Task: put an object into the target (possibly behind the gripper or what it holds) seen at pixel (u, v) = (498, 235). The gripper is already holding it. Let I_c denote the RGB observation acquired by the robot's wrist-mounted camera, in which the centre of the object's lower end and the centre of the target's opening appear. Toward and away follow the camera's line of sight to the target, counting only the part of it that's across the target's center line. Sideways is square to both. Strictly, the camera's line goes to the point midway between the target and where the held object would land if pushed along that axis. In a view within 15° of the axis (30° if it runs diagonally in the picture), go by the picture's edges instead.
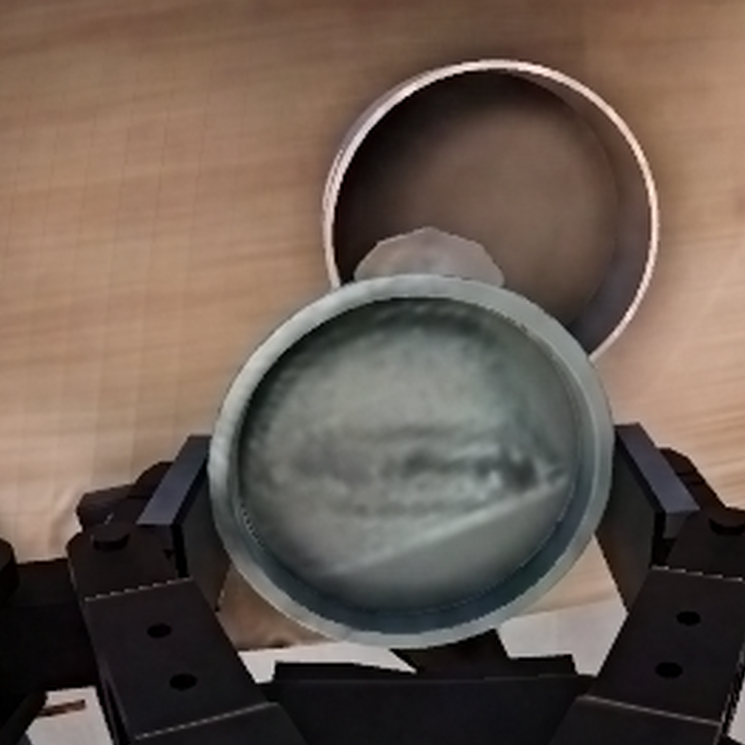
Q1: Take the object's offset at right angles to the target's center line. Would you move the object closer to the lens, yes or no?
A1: Yes
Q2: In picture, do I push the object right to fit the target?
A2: Yes
